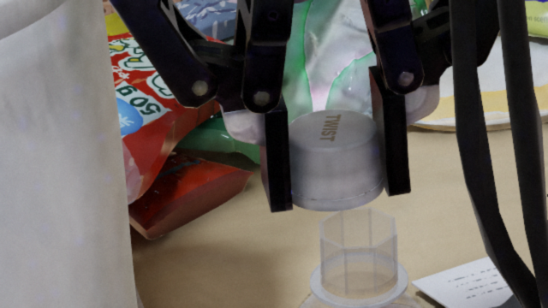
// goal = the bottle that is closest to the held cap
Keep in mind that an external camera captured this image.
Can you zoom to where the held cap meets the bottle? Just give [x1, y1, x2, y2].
[220, 78, 450, 308]
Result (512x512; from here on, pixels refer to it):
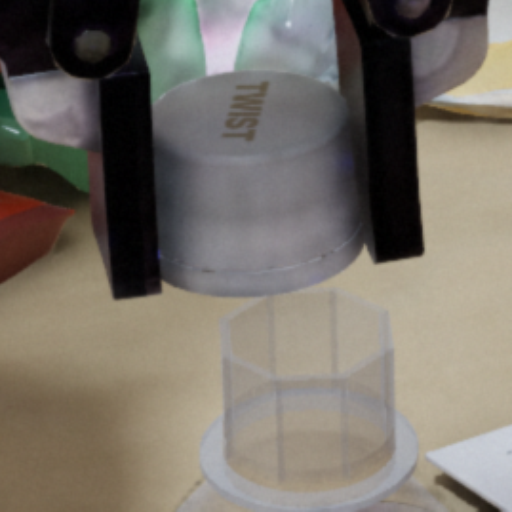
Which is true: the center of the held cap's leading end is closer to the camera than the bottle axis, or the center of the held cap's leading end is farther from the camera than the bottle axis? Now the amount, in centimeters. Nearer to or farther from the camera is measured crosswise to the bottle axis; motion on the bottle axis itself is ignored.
0.25 cm farther
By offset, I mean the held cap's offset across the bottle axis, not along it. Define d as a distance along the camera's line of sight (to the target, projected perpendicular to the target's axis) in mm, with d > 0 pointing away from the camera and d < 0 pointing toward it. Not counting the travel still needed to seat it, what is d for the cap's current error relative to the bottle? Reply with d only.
2.5
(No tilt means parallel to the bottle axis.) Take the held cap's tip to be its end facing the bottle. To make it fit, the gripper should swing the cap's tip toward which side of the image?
Left
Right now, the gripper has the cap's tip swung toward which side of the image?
Right
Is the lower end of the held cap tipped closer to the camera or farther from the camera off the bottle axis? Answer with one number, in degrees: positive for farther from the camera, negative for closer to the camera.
-3
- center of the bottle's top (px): (305, 332)
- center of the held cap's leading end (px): (254, 244)
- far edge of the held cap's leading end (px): (253, 194)
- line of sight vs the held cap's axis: 62°
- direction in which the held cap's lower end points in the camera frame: [0.08, 0.89, 0.45]
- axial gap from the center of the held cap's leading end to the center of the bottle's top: 1.38 cm
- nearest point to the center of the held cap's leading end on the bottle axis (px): (303, 252)
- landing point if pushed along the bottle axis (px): (257, 325)
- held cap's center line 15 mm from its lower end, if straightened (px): (250, 155)
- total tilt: 4°
